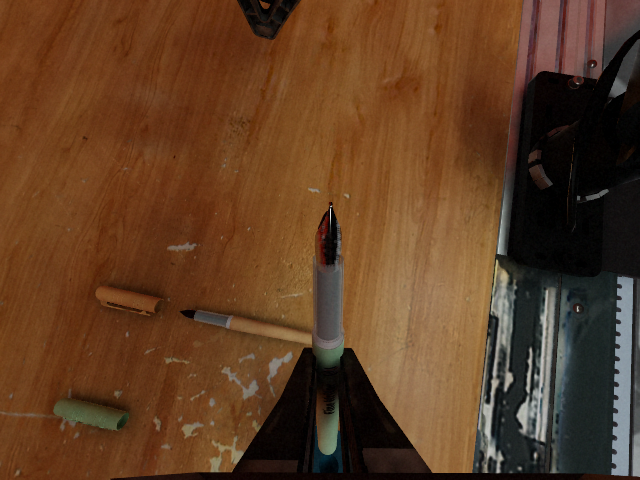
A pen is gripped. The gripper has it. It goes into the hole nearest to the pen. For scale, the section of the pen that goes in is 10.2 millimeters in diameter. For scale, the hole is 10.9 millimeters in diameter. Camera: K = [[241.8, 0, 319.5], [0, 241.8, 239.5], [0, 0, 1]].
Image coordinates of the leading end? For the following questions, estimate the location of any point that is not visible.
(327, 444)

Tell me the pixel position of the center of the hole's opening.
(328, 466)

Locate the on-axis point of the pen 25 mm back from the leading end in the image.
(327, 417)

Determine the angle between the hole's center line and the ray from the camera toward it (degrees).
23

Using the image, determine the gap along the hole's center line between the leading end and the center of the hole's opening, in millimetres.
24.9

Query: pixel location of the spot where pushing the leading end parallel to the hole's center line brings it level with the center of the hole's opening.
(327, 470)

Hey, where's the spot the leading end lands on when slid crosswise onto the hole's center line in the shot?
(329, 440)

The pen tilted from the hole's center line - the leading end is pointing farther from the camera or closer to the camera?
farther

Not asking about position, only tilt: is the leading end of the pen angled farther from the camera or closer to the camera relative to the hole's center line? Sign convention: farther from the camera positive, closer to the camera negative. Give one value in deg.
4

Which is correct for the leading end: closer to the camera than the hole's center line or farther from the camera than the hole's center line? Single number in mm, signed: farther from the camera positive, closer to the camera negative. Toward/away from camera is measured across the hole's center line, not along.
-2.0

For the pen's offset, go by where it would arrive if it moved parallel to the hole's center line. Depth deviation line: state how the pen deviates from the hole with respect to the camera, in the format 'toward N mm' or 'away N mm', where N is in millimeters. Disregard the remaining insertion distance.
toward 2.0 mm

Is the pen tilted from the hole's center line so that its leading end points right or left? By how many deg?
0 degrees

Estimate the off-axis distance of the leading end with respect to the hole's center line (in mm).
2.1
